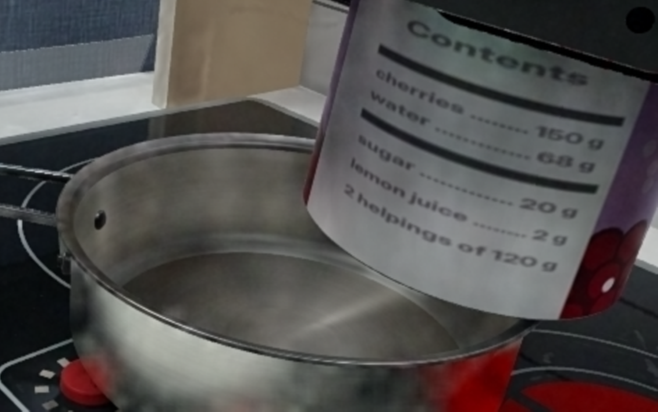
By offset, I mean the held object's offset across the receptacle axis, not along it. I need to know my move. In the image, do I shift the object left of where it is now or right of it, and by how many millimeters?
Left of it, 30.4 mm
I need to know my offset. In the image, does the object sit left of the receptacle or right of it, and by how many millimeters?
Right of it, 30.4 mm
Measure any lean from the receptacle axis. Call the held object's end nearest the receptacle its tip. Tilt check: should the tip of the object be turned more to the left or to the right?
right
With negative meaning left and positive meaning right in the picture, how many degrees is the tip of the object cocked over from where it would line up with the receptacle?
-5°
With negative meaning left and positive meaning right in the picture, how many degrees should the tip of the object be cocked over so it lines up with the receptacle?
5°
